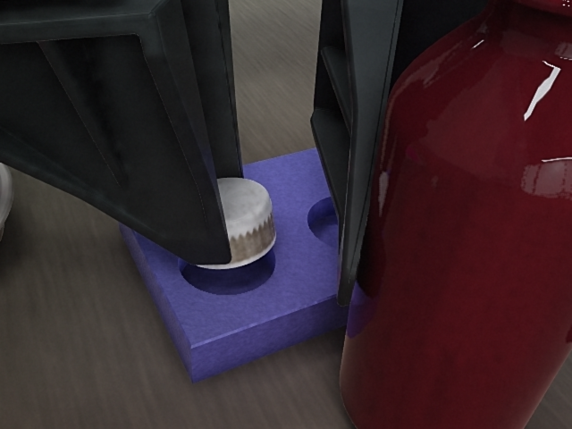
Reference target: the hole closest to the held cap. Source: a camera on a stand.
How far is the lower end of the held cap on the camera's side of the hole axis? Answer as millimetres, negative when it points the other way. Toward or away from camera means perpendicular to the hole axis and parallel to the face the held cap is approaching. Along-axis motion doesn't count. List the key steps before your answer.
Bottom at (228, 240), hole at (227, 259)
Gap along the axis ≈ 5.9 mm
Pushed straight in, it lands at (228, 254)
Its miss has a component of 5.3 px away from the camera
Scale that way ≈ 2.14 px/mm
Offset = 5.3 / 2.14 = 2.5 mm
=> -2.5

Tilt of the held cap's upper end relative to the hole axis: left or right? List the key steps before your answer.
Bottom at (228, 240)
10 mm back along its center line: (223, 213)
If it were straight, that would be at (228, 215)
The difference has a component of 4.8 px left
At about 3.29 px/mm, that's 4.8 / 3.29 = 1.5 mm
Its upper end leans asin(1.5 / 10) = 9° that way, so its bottom points right
=> Left

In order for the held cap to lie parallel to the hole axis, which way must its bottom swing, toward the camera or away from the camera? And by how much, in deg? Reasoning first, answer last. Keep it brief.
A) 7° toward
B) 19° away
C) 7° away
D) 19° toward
If it were straight, the held cap would be seen about 49° from end-on
It's seen about 56° from end-on
Its upper end leans 56 - 49 = 7° away from the camera, so its bottom points toward the camera
=> C

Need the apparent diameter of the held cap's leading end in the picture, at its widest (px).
96

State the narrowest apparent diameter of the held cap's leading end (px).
53

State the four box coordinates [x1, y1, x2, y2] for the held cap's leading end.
[180, 214, 276, 269]

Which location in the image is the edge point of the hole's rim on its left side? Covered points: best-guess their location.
(178, 259)
